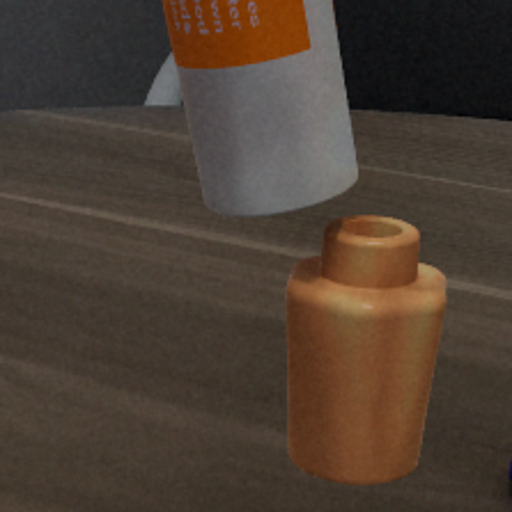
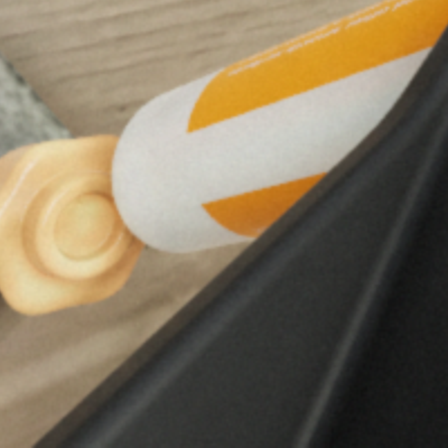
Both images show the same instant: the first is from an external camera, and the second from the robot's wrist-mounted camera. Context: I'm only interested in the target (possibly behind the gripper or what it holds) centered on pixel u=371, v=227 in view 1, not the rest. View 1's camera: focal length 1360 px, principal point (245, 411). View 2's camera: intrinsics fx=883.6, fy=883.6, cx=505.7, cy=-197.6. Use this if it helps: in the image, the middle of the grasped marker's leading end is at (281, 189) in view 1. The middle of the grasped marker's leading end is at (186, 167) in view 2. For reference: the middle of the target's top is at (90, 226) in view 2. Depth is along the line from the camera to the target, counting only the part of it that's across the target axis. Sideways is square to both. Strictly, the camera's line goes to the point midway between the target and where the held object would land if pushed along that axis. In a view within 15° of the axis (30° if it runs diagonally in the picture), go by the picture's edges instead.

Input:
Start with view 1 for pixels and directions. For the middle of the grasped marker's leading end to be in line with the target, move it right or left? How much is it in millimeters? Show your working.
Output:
Leading end at (281, 189), target at (371, 227)
Gap along the axis ≈ 3.5 mm
Pushed straight on, it lands at (279, 219)
Its miss has a component of 92.4 px left
Scale that way ≈ 8.86 px/mm
Offset = 92.4 / 8.86 = 10.4 mm
Answer: right, 10.4 mm

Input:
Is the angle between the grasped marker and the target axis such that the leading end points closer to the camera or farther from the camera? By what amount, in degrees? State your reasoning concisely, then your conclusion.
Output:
If it were straight, the grasped marker would be seen about 75° from end-on
It's seen about 72° from end-on
Its tail end leans 75 - 72 = 3° closer to the camera, so its leading end points farther from the camera
Answer: farther, 3 degrees

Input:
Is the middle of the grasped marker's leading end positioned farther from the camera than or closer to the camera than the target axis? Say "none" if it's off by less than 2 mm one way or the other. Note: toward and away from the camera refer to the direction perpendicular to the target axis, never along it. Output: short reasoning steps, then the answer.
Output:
View 1: leading end at (281, 189), target at (371, 227)
View 2: leading end at (186, 167), target at (90, 226)
Let g be the gap along the axis, d the offset away from view 1's camera, and s the offset to the right in view 1
s ≈ -10.4 mm
In view 1 it looks 3.5 mm out along the axis: 0.96 g + 0.29 d + 0.01 s = 3.5
In view 2 it looks 6.8 mm out along the axis: 0.28 g + 0.83 d - 0.48 s = 6.8
Solving: g = 3.4 mm, d = 1.0 mm
Answer: none
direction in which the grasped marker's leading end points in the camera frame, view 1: [0.18, 0.88, 0.44]
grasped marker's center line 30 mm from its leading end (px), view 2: (343, 120)
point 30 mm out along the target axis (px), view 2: (185, 259)
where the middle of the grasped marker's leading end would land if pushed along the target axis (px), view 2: (176, 166)
